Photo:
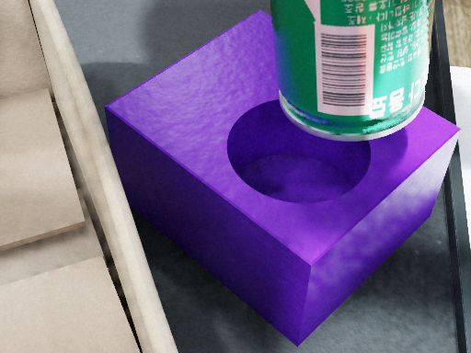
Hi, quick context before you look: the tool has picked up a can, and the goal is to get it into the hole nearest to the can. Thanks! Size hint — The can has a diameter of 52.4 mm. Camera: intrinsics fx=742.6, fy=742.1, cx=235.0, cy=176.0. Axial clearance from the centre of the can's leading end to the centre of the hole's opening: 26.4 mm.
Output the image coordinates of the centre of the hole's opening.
(298, 147)
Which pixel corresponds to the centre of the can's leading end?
(350, 94)
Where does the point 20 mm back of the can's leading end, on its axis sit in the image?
(351, 48)
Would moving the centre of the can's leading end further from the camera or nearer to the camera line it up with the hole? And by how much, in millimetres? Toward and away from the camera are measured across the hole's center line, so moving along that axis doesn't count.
5 mm nearer
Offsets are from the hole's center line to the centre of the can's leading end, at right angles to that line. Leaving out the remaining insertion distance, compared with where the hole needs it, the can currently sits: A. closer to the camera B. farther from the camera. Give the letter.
B
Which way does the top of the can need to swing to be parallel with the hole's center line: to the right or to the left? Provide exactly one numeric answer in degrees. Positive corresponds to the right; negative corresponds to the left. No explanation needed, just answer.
7.9
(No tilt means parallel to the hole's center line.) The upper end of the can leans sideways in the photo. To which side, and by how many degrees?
Left, 7.9°
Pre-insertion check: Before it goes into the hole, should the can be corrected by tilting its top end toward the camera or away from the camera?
Its top end should be tilted 3.0° toward the camera.
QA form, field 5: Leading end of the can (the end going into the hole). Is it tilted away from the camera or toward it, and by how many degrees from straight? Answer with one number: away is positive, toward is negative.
-3.0°
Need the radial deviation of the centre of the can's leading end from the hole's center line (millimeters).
17
